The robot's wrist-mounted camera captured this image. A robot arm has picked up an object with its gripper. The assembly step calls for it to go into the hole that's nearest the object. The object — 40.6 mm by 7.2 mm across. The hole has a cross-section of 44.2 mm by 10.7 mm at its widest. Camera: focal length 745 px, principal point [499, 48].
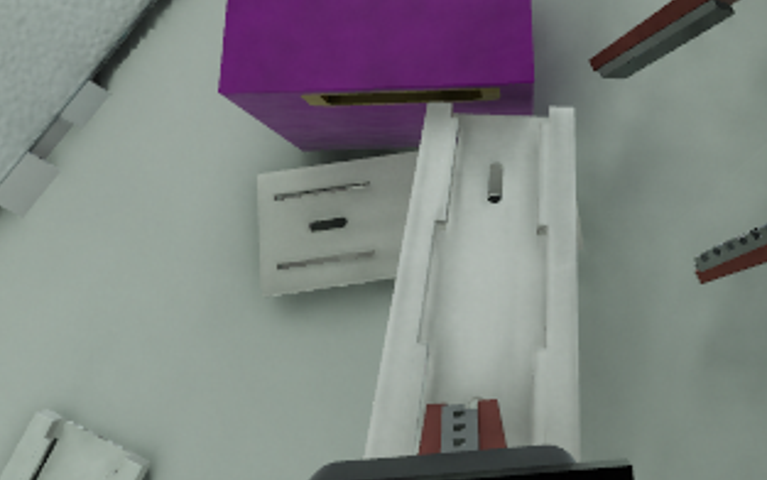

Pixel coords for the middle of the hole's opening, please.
[402, 97]
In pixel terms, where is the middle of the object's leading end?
[500, 112]
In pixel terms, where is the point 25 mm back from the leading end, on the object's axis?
[494, 184]
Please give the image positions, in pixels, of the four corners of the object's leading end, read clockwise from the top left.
[427, 101], [574, 106], [573, 122], [429, 117]
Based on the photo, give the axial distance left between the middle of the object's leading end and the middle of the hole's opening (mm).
4.7
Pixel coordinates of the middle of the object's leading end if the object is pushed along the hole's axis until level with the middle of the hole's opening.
[500, 95]
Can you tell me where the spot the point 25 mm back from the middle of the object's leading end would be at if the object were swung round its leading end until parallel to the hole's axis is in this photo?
[503, 202]
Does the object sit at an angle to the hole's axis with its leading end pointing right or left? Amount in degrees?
6.5° right
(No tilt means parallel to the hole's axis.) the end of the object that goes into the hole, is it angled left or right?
right
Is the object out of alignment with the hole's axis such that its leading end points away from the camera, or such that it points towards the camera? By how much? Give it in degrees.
28.0° away
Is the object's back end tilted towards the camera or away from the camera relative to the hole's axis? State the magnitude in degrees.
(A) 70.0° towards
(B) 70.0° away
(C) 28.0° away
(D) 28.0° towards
D
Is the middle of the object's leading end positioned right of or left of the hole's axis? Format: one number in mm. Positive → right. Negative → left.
27.3
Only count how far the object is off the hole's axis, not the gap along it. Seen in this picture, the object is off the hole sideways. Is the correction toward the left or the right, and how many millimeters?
Toward the left, 27.3 mm
